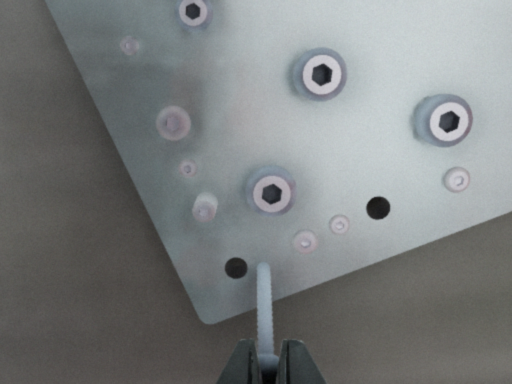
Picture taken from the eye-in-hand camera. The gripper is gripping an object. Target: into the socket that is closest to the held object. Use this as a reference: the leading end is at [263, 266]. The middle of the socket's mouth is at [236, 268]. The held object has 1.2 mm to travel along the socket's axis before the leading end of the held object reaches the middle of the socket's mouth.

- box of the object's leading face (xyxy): [256, 261, 270, 272]
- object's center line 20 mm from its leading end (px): [264, 318]
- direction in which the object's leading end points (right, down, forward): [0.00, -0.44, 0.90]
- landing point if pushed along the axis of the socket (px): [263, 265]
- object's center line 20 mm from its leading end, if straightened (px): [266, 300]

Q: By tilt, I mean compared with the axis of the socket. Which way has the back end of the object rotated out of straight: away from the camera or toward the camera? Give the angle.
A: Away from the camera, 13°

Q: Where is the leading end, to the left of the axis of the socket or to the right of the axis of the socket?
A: right

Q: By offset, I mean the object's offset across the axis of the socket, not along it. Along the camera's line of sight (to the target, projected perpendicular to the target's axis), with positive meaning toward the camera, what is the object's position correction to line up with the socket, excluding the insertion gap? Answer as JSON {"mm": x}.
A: {"mm": -0.9}
